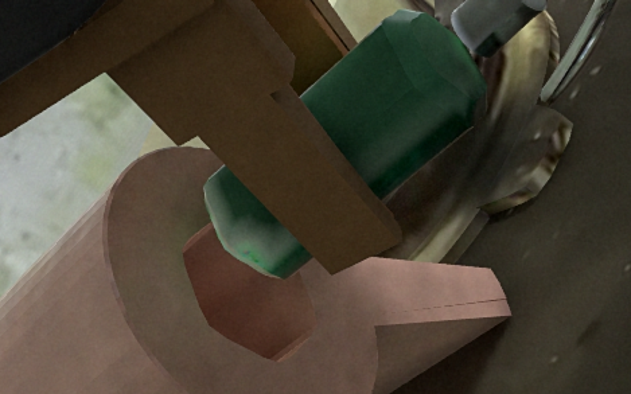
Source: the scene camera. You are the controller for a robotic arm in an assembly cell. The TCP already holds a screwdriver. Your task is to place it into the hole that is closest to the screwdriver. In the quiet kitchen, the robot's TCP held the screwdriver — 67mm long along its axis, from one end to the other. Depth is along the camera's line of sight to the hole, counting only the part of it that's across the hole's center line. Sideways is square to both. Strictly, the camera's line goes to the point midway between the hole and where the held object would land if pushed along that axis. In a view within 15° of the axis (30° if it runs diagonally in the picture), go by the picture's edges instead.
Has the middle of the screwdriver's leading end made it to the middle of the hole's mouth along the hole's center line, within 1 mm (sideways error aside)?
No
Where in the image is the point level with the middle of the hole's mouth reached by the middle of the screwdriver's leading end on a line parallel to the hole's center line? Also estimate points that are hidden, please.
x=225, y=249
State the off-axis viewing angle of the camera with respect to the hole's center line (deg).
51 deg
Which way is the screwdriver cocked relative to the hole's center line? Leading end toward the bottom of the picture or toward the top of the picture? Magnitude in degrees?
0 deg
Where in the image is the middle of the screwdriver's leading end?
x=246, y=231
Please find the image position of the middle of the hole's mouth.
x=251, y=287
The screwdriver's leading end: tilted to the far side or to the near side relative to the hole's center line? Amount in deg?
Near side, 5 deg
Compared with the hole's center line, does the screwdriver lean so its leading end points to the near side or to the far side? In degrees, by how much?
Near side, 5 deg
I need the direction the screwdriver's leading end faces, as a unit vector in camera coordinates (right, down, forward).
[-0.64, 0.51, 0.57]
